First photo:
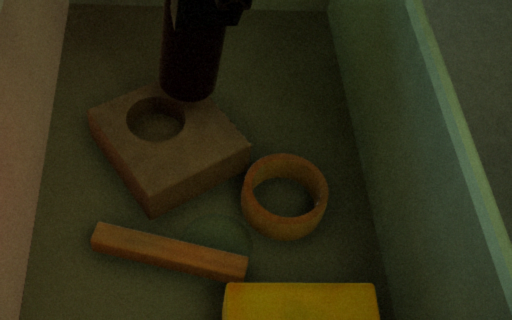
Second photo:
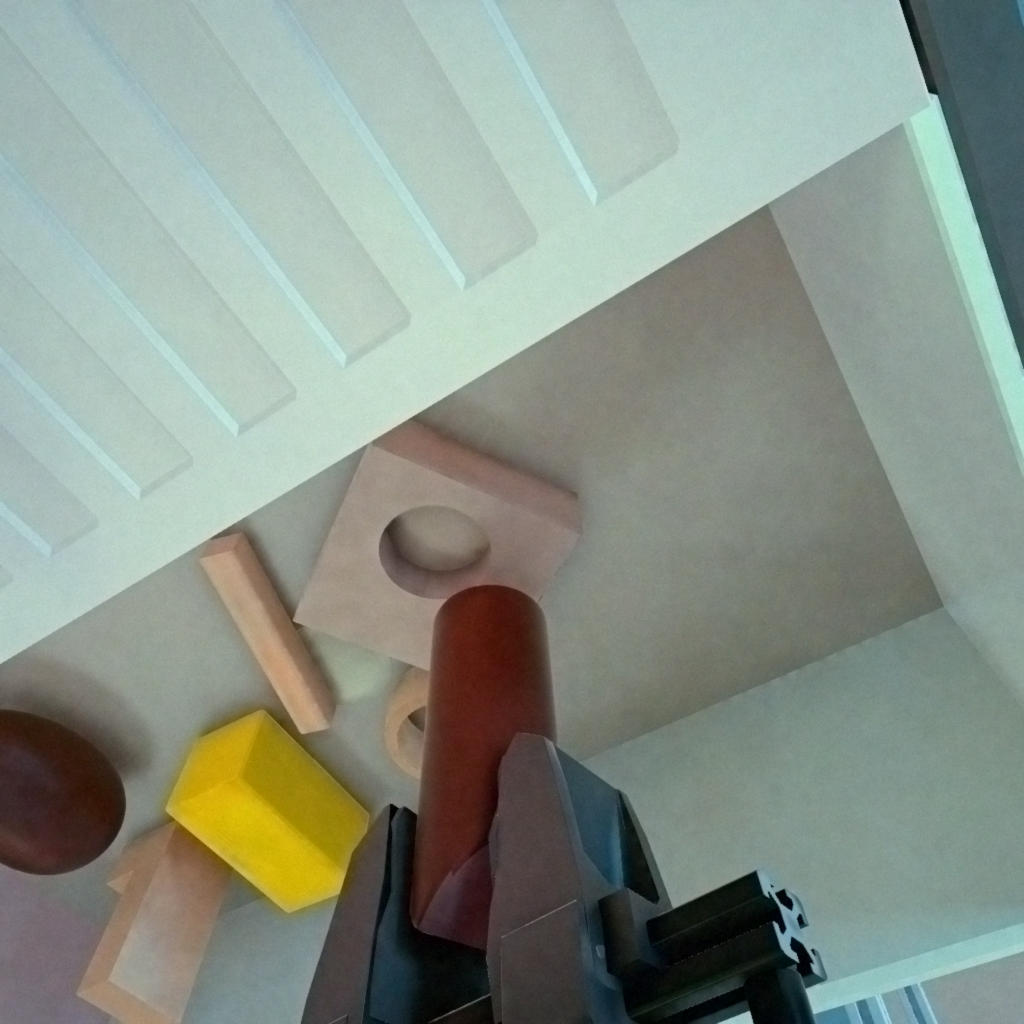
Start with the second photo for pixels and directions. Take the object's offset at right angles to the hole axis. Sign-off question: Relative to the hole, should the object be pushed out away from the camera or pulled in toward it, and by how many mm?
In toward the camera, 6.9 mm
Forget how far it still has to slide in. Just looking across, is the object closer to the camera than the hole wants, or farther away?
farther away
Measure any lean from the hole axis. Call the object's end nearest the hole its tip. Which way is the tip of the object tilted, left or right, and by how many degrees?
Left, 2 degrees
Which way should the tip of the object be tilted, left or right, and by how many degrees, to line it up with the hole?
Right, 2 degrees
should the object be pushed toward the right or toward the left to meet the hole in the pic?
toward the left
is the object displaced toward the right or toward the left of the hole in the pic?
toward the right
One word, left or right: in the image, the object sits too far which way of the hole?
right
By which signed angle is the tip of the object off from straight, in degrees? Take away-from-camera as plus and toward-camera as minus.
-4°
